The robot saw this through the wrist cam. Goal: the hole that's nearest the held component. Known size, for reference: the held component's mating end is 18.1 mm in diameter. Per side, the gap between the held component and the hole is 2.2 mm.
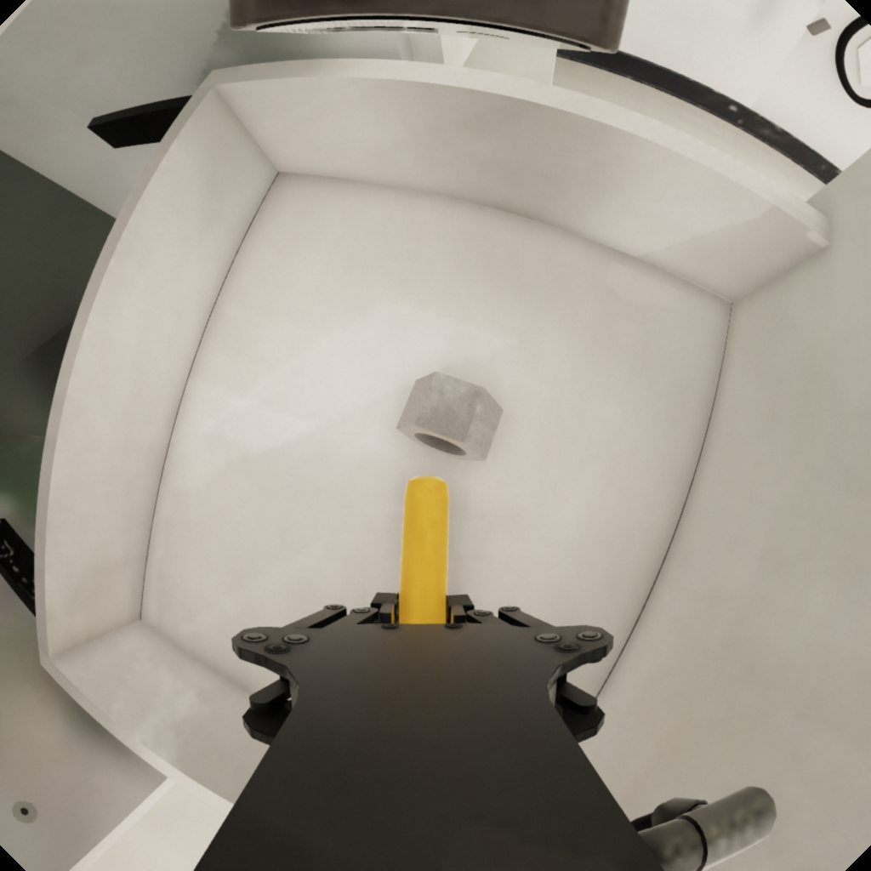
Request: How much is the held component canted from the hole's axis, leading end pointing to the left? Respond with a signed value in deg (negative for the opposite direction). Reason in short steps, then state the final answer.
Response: Leading end at (427, 477)
50 mm back along its center line: (422, 602)
If it were straight, that would be at (382, 593)
The difference has a component of 40.5 px to the right
At about 2.54 px/mm, that's 40.5 / 2.54 = 15.9 mm
Its back end leans asin(15.9 / 50) = 19° that way, so its leading end points to the left
Answer: 19

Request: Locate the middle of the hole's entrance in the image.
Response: (440, 444)

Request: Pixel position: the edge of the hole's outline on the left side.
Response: (414, 434)

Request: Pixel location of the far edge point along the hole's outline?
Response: (438, 449)

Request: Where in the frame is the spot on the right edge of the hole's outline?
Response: (466, 454)

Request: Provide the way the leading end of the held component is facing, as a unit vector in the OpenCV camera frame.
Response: [0.03, -0.97, 0.24]

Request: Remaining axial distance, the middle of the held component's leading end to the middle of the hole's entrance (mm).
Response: 14.2 mm

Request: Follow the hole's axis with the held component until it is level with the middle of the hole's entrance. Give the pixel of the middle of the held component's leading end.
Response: (439, 445)
